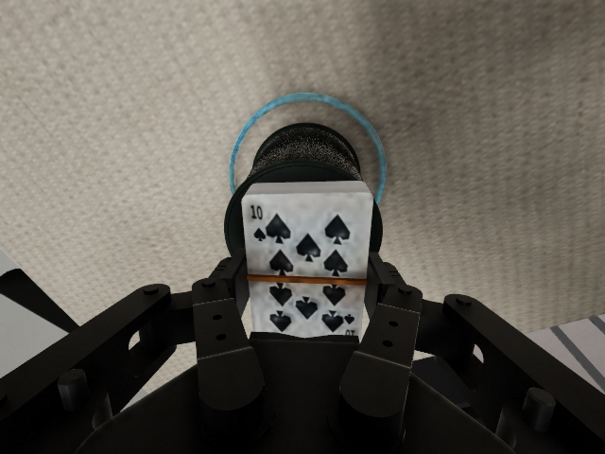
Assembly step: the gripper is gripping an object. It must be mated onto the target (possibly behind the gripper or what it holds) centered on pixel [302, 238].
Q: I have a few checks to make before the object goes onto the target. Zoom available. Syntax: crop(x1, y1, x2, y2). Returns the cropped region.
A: crop(150, 100, 490, 440)
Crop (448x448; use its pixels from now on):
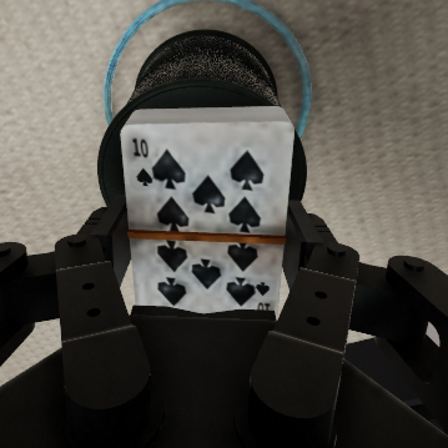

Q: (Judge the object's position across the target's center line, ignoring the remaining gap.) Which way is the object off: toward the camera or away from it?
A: Away from the camera, 7 mm.

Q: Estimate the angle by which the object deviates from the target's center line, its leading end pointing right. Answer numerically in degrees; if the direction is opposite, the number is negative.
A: 0

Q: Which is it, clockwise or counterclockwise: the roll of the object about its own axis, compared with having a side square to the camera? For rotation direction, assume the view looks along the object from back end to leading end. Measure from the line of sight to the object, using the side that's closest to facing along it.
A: Counterclockwise

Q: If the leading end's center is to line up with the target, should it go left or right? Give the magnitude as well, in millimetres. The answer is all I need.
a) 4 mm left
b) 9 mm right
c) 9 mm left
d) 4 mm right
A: a

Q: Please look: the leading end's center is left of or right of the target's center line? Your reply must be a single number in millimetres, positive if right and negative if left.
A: 4

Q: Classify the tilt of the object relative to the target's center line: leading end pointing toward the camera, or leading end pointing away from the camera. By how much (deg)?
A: Away, 5°

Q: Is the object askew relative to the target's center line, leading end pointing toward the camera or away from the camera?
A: Away

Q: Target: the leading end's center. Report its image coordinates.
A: [208, 210]

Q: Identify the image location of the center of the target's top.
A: [200, 182]

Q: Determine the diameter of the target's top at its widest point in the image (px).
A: 211 px

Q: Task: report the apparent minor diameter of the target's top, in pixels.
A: 182 px

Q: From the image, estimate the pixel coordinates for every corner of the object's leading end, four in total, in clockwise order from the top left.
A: [122, 109], [288, 105], [278, 294], [144, 294]

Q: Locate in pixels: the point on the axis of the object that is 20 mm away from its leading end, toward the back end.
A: [207, 239]

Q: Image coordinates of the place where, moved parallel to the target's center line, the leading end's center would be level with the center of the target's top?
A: [208, 198]

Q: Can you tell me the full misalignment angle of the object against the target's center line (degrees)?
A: 5°
